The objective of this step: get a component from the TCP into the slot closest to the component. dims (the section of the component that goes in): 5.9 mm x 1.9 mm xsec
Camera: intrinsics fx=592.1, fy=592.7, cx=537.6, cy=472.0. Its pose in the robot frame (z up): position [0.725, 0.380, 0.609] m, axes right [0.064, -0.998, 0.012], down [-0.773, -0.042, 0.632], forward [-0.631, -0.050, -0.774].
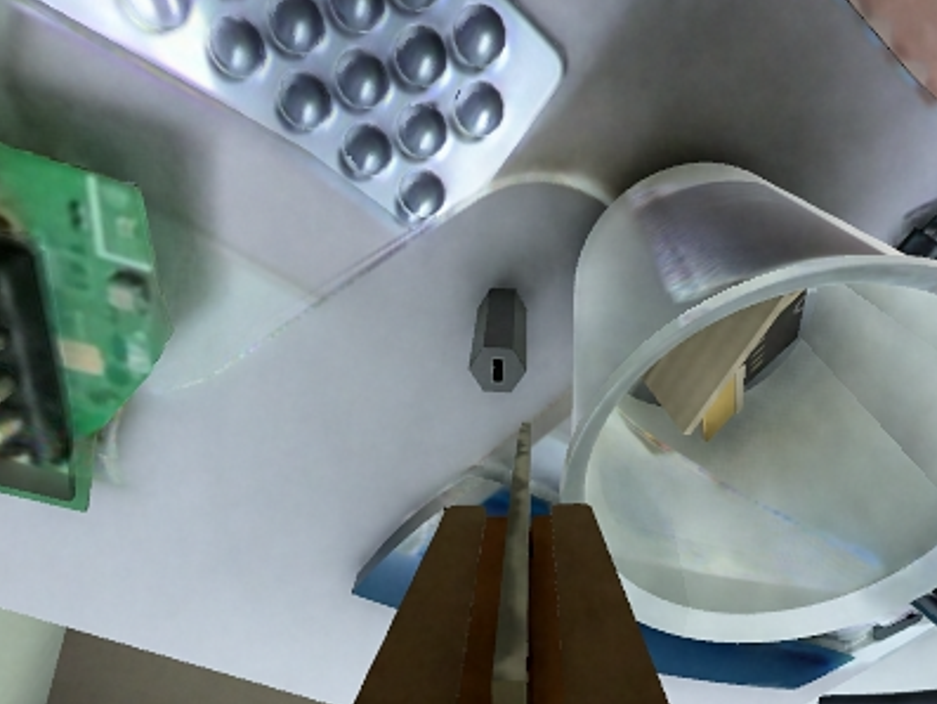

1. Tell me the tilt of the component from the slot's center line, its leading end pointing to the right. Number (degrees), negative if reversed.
2

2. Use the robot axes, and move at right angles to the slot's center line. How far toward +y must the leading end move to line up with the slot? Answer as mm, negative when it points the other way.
7.6

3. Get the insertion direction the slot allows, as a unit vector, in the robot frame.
[0.00, 0.00, -1.00]

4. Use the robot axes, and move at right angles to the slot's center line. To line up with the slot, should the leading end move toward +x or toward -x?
+x

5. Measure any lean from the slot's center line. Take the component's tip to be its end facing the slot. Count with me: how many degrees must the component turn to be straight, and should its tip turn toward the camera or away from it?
23 degrees, toward the camera.

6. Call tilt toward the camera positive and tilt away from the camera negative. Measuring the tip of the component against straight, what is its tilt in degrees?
-23°

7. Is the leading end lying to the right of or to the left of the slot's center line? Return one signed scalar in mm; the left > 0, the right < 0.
-7.6

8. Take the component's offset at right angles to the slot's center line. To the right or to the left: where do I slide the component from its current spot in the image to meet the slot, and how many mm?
To the left, 7.6 mm

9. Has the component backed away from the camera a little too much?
Yes

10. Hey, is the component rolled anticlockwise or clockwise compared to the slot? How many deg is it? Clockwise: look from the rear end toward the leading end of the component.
Can't tell exactly from this view: somewhere between 11° clockwise and 17° anticlockwise. A closer look or another angle would help.

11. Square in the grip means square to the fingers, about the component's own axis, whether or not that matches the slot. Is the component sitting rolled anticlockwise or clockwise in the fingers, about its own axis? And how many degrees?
Can't tell exactly from this view: somewhere between 19° clockwise and 9° anticlockwise. I'd look again from closer, or from another side.
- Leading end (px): [526, 424]
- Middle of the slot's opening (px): [497, 370]
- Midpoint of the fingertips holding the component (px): [520, 561]
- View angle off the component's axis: 12°
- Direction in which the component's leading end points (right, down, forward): [-0.01, -0.28, 0.96]
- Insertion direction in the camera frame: [-0.01, -0.63, 0.77]
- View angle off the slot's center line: 30°
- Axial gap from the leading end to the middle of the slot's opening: 21.5 mm
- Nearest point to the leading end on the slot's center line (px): [493, 417]
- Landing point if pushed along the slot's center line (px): [526, 377]
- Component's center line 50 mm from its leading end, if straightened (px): [525, 594]
